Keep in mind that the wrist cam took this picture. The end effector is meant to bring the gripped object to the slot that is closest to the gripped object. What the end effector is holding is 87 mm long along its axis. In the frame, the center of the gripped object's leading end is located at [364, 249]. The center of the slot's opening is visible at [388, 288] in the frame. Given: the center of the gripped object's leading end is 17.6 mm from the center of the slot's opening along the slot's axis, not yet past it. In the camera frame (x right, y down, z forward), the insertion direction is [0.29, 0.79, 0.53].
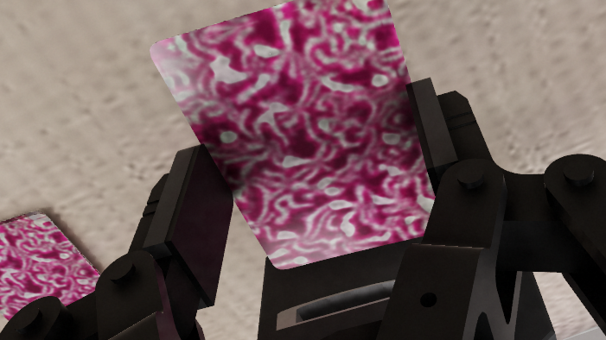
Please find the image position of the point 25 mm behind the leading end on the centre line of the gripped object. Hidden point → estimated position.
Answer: [340, 195]
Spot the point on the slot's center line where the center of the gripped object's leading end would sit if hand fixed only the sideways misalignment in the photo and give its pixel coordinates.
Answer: [373, 254]
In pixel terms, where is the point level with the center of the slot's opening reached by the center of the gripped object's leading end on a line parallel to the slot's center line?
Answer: [380, 283]
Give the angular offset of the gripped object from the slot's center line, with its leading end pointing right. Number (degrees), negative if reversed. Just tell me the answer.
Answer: -1
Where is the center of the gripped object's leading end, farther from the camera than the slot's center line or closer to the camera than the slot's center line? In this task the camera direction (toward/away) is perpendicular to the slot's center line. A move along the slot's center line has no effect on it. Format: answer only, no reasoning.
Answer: Farther
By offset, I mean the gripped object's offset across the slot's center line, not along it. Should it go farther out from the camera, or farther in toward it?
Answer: Farther in toward the camera, 3.4 mm.
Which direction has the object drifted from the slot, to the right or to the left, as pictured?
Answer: It has drifted to the left.
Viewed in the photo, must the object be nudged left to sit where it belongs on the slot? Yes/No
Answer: No
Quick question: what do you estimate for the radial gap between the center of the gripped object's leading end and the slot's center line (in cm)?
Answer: 0.39
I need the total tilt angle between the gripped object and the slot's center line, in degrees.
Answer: 1
